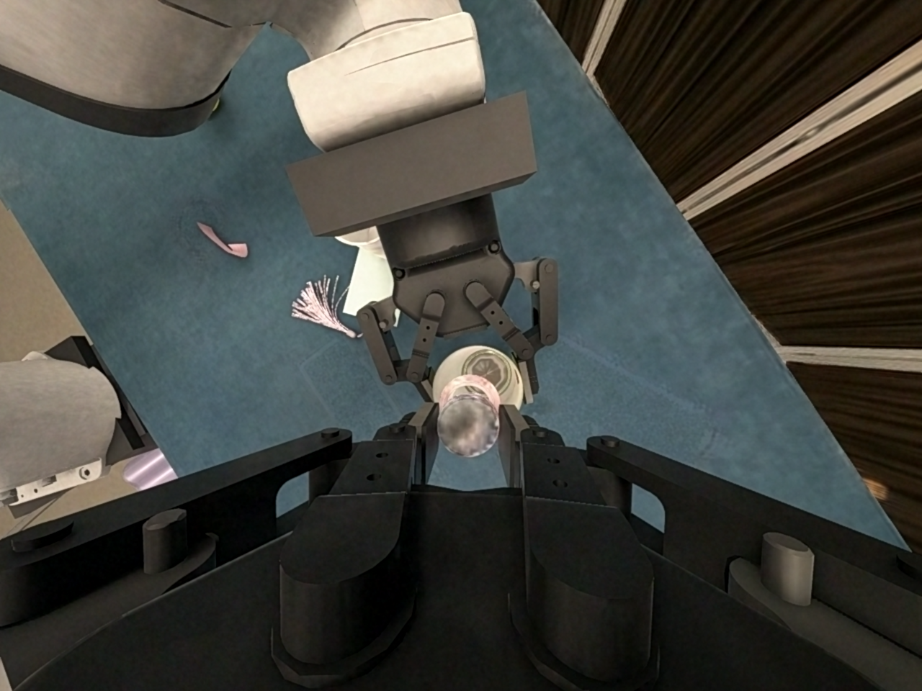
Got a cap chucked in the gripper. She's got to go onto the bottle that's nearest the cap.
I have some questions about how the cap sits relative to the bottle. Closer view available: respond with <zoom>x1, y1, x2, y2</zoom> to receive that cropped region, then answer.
<zoom>400, 350, 540, 490</zoom>
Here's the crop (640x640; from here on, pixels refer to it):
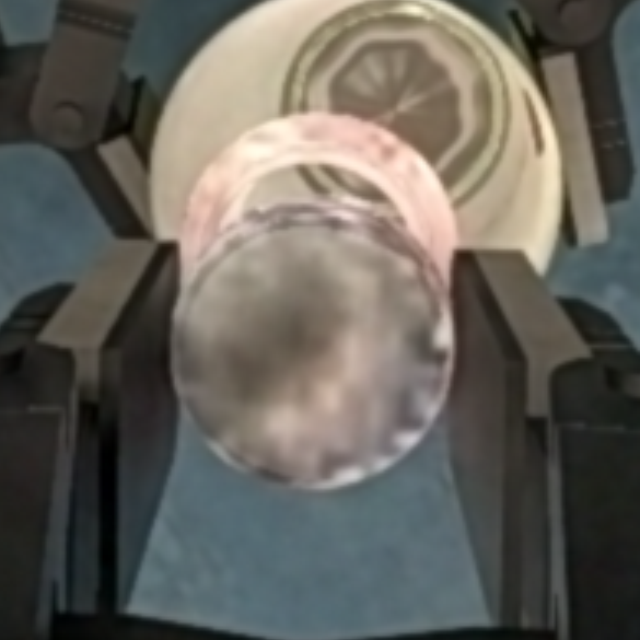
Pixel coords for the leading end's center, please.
(315, 330)
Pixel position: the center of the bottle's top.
(313, 264)
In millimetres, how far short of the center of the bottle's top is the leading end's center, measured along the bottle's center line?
Can't tell exactly when looking along the axis: about 0 to 13 mm. A side view would settle it.
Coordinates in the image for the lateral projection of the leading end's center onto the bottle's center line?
(310, 277)
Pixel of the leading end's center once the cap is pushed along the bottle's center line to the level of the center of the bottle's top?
(317, 315)
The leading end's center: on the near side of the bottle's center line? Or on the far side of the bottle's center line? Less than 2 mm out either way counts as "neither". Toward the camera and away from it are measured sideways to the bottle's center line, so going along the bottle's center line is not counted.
Far side
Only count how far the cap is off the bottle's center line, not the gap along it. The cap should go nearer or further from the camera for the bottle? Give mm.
Nearer, 5 mm.
